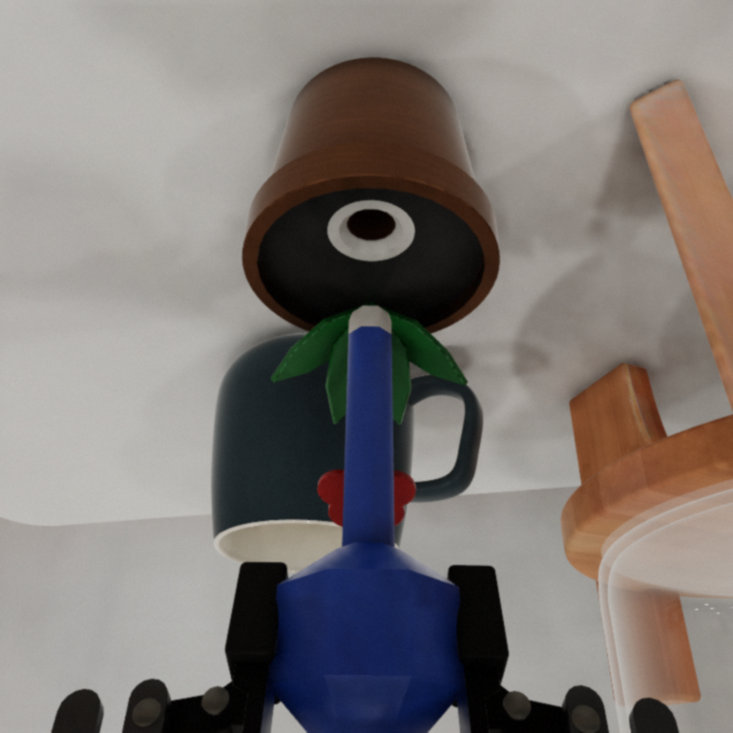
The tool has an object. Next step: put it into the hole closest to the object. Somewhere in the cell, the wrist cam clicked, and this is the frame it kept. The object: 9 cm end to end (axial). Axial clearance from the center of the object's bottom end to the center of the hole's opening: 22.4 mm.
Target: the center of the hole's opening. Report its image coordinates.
[371, 232]
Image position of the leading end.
[370, 316]
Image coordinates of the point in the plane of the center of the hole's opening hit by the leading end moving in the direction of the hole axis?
[371, 245]
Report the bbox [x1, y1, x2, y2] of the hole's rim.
[341, 210, 400, 252]
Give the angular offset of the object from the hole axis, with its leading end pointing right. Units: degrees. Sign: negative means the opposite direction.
-0.6
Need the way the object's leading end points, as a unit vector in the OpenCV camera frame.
[0.01, -0.82, 0.57]
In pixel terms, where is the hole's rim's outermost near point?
[371, 210]
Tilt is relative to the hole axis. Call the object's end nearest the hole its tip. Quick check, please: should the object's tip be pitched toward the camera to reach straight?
Yes
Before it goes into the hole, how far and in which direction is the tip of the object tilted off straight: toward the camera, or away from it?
2.9° away from the camera
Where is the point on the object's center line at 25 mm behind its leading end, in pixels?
[369, 405]
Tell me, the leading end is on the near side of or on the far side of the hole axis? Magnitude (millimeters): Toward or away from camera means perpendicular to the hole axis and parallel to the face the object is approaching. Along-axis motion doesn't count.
far side, 5 mm
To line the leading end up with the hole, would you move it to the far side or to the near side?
near side
